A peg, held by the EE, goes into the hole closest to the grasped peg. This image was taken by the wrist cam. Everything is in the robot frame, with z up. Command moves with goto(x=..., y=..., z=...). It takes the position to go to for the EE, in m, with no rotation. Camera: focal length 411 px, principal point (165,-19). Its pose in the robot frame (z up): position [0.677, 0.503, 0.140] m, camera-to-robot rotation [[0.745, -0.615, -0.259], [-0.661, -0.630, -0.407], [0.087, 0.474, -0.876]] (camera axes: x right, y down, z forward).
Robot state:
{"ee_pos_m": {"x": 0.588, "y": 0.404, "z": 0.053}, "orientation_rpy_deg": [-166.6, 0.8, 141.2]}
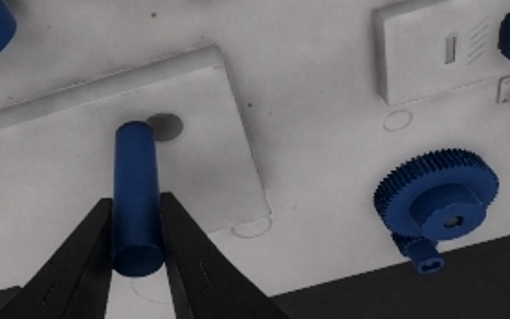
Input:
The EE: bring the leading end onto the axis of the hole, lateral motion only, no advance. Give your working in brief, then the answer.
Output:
Now at {"x": 0.588, "y": 0.404, "z": 0.053}
Move by {"x": 0.009, "y": -0.008, "z": 0.000}
x: 0.588 + 0.009 = 0.597
y: 0.404 - 0.008 = 0.396
z: 0.053 + 0.000 = 0.053
=> goto(x=0.597, y=0.396, z=0.053)
